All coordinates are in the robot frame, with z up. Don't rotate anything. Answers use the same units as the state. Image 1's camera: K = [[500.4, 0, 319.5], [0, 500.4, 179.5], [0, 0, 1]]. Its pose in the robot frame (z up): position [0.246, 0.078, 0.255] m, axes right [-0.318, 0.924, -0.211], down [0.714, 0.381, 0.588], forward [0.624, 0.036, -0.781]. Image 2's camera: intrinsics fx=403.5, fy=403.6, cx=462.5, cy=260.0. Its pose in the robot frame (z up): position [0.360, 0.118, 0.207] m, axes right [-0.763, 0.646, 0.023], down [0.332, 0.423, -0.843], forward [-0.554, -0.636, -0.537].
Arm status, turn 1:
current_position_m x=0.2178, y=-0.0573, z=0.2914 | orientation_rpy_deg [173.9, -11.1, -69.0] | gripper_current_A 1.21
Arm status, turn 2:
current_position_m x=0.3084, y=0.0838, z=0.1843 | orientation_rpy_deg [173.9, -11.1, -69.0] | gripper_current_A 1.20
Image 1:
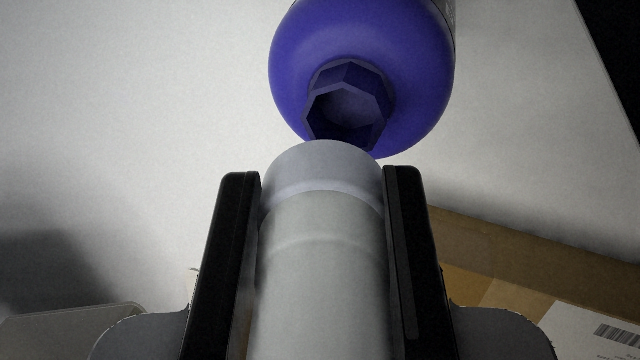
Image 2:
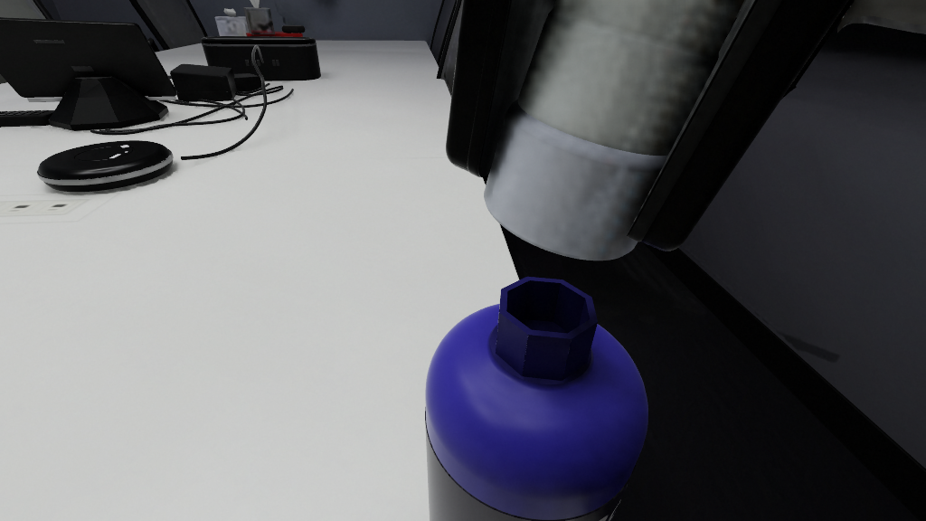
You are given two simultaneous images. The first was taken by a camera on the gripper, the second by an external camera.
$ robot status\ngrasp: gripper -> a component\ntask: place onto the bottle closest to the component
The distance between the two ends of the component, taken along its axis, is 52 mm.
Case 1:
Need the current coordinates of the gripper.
x=0.3084, y=0.0838, z=0.1843
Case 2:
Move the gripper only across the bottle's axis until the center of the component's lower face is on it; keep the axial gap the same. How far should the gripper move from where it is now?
x=-0.0036, y=-0.0017, z=0.0000
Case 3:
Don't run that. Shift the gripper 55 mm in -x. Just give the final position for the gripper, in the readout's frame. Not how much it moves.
x=0.2534, y=0.0838, z=0.1843
